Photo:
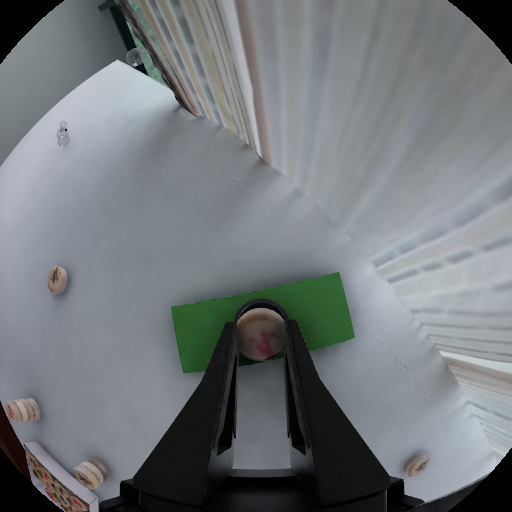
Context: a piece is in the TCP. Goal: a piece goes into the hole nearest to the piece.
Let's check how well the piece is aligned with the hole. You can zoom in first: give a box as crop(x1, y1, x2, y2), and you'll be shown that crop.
crop(230, 270, 330, 370)
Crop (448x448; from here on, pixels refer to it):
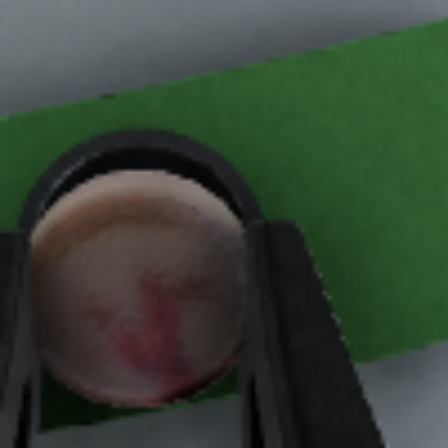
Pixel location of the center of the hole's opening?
(141, 253)
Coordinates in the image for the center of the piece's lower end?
(139, 274)
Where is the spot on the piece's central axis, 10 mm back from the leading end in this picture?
(139, 308)
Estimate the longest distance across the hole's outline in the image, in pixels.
224
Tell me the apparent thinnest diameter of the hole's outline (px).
218
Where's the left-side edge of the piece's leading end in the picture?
(26, 273)
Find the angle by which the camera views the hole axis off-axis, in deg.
3
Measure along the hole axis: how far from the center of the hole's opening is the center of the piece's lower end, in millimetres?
Can't tell exactly when looking along the axis: about 2 to 16 mm. A look from the side would settle it.
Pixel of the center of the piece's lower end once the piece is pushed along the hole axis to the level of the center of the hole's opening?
(140, 268)
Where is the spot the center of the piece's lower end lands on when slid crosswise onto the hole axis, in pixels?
(139, 258)
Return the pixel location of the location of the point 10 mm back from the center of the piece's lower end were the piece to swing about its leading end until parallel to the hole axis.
(138, 280)
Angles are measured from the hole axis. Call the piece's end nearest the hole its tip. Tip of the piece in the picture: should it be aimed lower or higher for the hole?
lower
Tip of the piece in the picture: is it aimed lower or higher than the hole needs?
higher
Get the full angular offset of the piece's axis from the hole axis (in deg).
17
